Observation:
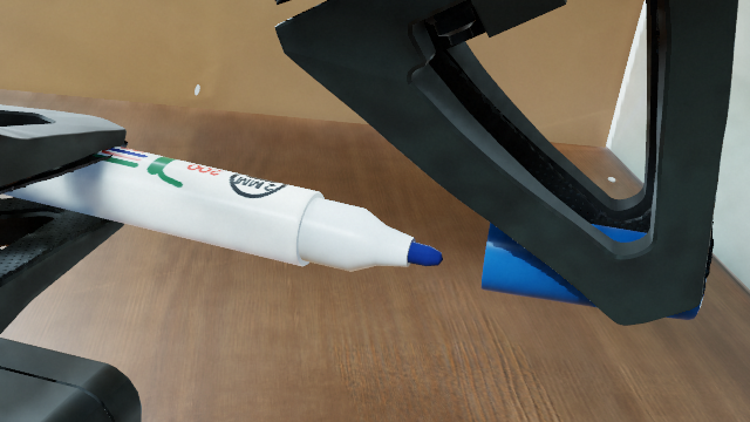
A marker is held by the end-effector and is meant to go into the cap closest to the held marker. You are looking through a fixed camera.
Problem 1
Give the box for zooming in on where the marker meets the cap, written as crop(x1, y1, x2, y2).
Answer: crop(270, 150, 510, 390)
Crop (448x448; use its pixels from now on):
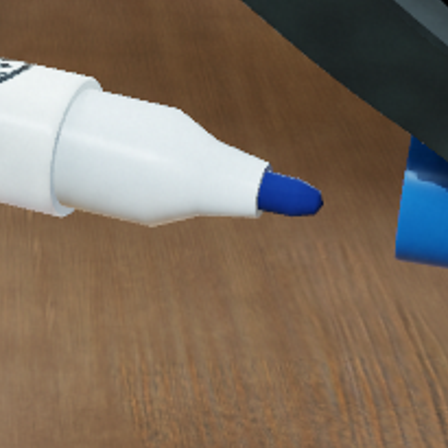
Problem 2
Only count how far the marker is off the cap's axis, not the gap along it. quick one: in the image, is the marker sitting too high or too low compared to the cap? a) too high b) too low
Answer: b
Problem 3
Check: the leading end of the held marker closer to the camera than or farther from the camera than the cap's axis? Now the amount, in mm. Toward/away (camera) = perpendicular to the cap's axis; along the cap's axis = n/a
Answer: Can't tell exactly from this view: probably between 14 mm closer and 9 mm farther. I'd look again from closer, or from another side.
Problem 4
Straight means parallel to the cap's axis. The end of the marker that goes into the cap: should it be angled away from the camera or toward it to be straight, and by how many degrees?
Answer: Away from the camera, 6°
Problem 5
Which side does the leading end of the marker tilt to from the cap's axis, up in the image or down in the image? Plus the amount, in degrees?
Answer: 4 degrees down
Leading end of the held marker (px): (323,204)
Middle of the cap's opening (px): (406,185)
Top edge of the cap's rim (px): (416,119)
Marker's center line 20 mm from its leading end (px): (143,162)
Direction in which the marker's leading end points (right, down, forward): [0.94, 0.21, -0.28]
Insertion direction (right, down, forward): [0.97, 0.15, -0.17]
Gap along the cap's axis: 8 mm
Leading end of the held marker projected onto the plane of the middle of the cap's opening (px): (402,217)
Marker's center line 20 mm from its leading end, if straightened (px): (136,174)
